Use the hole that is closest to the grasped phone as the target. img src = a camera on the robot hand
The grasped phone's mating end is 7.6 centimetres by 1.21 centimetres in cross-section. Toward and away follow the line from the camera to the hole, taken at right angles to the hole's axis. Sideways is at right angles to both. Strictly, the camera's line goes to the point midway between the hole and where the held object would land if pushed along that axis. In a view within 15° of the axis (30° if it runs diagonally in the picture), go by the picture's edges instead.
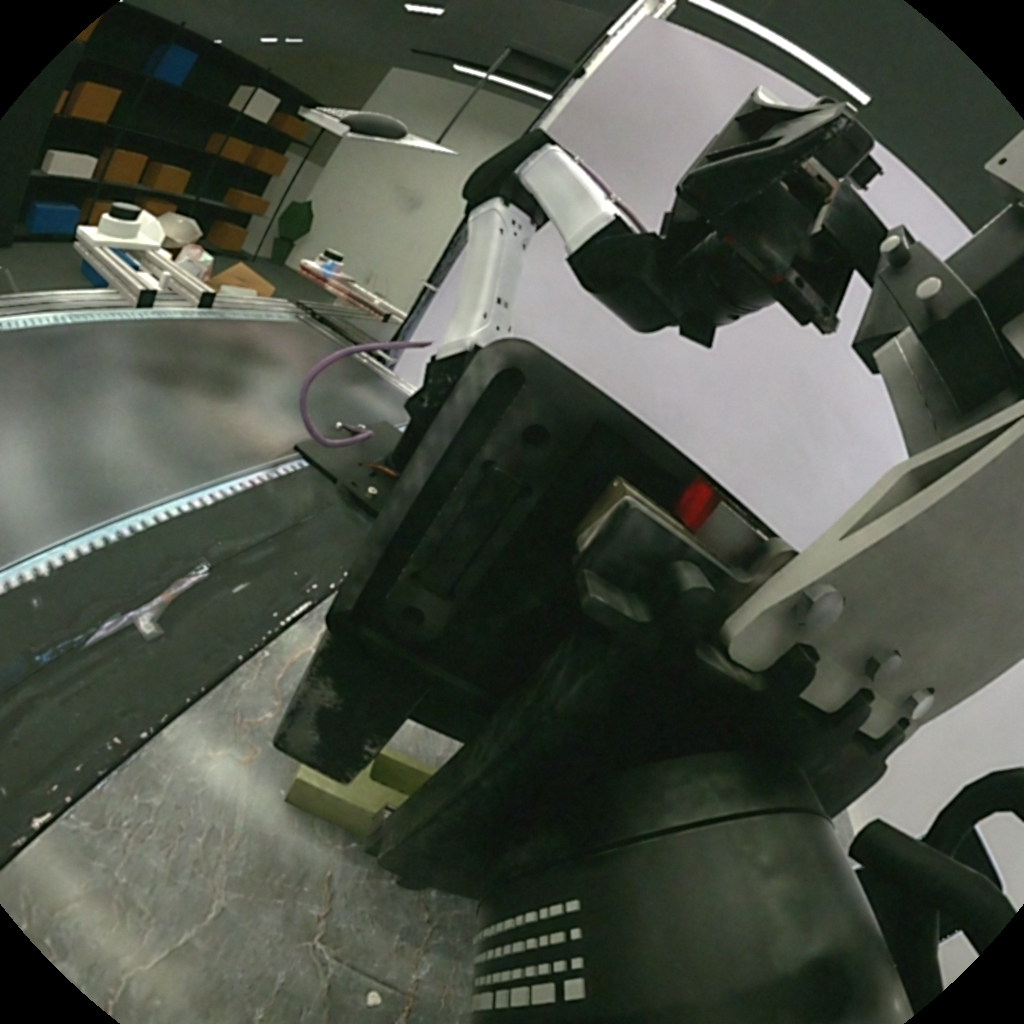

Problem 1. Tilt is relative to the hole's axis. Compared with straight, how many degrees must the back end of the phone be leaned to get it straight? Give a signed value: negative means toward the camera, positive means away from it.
+6.8°
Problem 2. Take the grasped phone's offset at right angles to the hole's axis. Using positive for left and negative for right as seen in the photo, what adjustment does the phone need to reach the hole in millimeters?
-26.7 mm
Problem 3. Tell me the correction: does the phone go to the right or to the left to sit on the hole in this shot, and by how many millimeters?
To the right, 26.7 millimeters
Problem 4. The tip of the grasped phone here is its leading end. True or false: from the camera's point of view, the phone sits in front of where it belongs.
False
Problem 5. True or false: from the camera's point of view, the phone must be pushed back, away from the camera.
False
